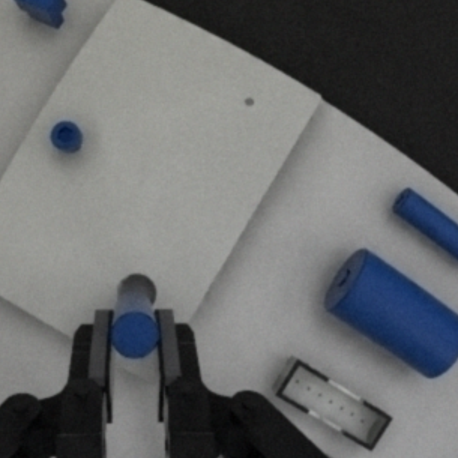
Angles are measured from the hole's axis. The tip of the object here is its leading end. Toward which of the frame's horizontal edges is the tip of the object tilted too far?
Toward the top edge

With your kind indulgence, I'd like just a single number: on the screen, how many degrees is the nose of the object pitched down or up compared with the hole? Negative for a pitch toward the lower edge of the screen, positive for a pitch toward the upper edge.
+6°

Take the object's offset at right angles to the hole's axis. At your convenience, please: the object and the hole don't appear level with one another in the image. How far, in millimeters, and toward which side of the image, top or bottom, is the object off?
Toward the bottom, 6.6 mm

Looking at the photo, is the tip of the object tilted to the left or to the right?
To the left.

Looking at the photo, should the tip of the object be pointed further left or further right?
It should be pointed further right.
